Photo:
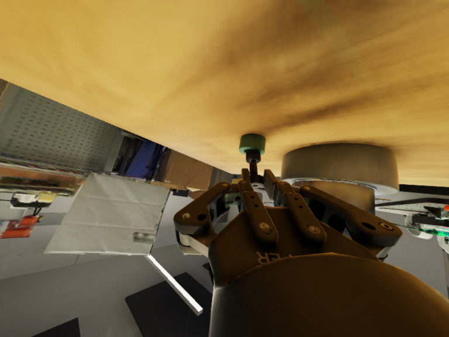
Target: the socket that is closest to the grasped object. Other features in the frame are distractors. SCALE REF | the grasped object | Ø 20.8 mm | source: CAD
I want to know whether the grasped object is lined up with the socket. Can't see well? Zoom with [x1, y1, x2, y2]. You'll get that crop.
[180, 120, 280, 220]
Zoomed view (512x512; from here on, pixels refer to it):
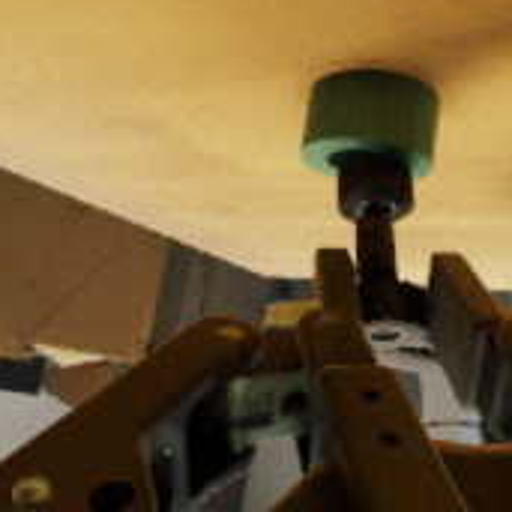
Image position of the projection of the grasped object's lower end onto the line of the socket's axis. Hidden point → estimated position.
(362, 175)
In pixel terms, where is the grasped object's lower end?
(373, 174)
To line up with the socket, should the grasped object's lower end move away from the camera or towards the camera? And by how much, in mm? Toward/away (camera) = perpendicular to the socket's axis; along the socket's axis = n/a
Can't tell exactly from this view: somewhere between 4.0 mm towards and 8.0 mm away. I'd look again from closer, or from another side.
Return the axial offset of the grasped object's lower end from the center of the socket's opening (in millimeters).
3.6 mm
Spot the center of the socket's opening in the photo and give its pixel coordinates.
(364, 163)
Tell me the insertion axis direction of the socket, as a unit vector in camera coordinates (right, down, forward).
[0.18, -0.97, 0.19]
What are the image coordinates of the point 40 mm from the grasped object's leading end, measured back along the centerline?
(382, 304)
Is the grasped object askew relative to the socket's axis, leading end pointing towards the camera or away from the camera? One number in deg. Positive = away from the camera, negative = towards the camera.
16
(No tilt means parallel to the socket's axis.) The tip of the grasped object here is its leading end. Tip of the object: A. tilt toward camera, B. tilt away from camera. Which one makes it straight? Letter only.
A
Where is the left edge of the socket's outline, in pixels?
(326, 159)
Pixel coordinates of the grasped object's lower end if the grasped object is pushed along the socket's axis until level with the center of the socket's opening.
(375, 162)
